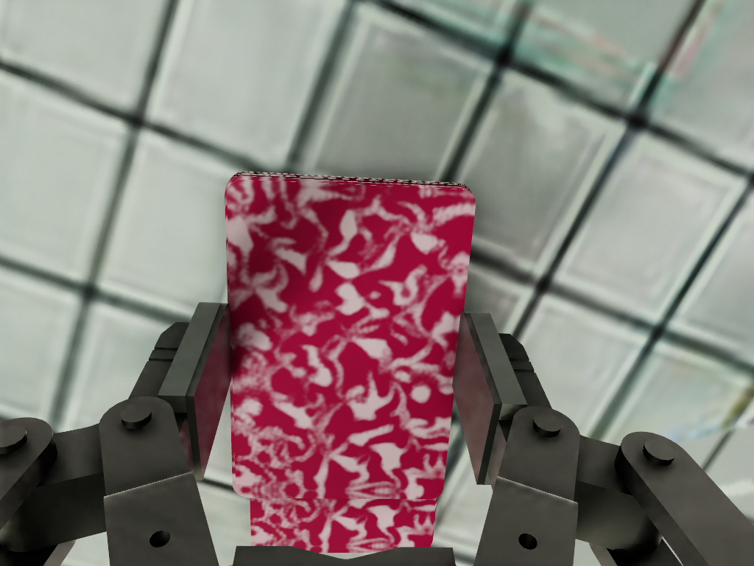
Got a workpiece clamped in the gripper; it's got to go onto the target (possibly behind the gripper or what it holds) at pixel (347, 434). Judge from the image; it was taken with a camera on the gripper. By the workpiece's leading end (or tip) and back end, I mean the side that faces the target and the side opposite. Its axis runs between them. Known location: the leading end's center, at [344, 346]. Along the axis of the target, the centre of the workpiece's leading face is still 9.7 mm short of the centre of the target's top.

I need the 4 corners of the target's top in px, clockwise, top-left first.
[242, 289], [459, 295], [432, 553], [250, 554]
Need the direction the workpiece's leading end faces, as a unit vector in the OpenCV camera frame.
[-0.06, -0.34, 0.94]
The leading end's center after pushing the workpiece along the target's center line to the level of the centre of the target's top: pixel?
[344, 331]
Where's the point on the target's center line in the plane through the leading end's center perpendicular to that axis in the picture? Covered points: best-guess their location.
[347, 454]
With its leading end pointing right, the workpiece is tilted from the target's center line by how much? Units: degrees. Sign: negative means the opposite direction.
0
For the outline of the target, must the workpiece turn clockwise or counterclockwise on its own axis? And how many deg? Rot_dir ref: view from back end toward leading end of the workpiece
counterclockwise, 1 degree
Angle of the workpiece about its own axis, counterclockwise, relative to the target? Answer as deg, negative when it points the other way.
-1
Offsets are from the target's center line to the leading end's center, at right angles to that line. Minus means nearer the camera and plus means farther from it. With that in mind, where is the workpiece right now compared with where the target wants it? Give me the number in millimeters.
-33.0 mm
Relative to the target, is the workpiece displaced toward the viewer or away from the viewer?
Toward the viewer
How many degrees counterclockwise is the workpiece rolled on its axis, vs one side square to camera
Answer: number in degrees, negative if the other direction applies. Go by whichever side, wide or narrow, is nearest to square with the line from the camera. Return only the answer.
-3
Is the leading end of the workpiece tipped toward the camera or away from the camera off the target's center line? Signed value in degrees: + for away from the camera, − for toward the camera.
0
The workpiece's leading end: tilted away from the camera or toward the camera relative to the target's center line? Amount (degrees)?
0 degrees
